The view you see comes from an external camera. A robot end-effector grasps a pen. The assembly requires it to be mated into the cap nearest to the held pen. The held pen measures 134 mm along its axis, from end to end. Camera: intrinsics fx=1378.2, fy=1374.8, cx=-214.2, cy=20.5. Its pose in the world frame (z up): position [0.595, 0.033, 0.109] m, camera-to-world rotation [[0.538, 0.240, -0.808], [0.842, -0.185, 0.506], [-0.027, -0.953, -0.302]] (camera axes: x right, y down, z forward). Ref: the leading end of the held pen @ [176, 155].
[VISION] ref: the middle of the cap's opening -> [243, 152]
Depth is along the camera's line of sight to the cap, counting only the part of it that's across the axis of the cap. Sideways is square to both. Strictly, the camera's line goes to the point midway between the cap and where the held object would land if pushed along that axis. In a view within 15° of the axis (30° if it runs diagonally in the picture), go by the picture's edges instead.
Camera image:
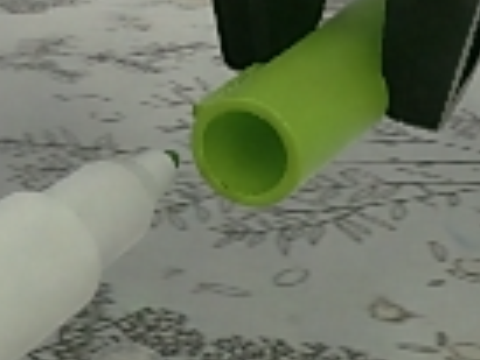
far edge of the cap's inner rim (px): [212, 174]
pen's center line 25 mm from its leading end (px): [33, 258]
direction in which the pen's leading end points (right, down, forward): [0.65, -0.25, 0.72]
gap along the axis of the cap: 9.4 mm
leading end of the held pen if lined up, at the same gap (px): [200, 185]
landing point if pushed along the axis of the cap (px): [220, 124]
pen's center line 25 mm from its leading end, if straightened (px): [31, 256]
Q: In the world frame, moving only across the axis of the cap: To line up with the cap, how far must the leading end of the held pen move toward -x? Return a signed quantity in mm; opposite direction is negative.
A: -2.4
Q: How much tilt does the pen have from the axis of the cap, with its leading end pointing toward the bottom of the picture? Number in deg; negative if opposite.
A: 0
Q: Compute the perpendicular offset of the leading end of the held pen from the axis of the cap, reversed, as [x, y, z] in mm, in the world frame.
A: [2.4, 0.7, -2.3]
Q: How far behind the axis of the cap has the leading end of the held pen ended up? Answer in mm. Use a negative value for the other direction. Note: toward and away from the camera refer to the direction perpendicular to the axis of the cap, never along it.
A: 0.0
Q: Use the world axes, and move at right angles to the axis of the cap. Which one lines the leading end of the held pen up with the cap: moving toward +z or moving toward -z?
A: -z
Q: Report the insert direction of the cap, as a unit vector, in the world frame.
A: [-0.29, 0.96, 0.00]
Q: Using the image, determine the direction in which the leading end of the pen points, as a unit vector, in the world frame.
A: [-0.29, 0.96, 0.01]
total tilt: 0 deg
